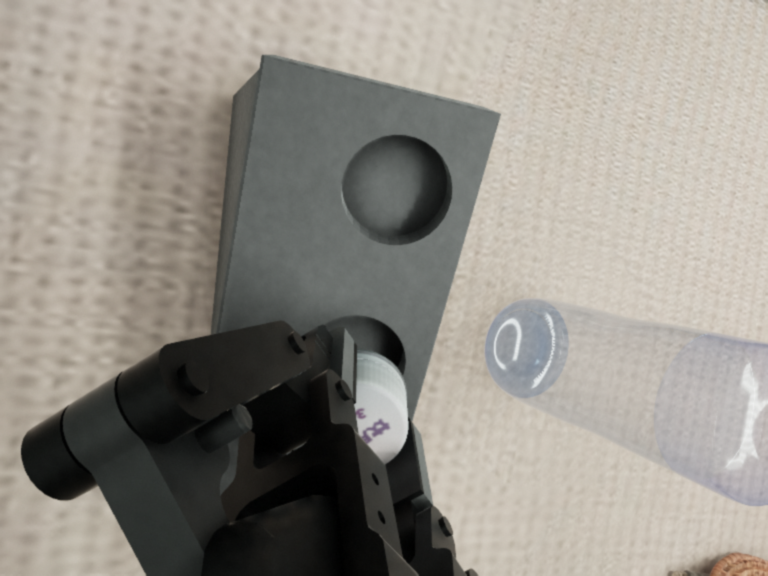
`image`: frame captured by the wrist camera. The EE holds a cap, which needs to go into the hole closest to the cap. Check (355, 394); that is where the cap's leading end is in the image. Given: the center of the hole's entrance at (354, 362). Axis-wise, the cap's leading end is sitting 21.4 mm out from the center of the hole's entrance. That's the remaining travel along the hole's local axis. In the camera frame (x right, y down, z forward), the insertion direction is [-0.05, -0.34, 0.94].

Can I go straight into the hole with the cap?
Yes. It's lined up and straight, so slide it straight in.
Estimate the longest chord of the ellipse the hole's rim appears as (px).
102
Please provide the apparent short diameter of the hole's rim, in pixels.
91
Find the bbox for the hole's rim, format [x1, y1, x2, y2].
[303, 315, 405, 407]
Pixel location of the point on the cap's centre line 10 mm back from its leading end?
(355, 411)
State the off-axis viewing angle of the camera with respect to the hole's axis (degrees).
26.7
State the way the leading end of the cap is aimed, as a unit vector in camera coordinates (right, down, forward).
[-0.04, -0.35, 0.94]
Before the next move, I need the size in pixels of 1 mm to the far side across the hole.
2.6
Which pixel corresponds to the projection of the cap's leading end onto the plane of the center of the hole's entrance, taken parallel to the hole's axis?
(355, 363)
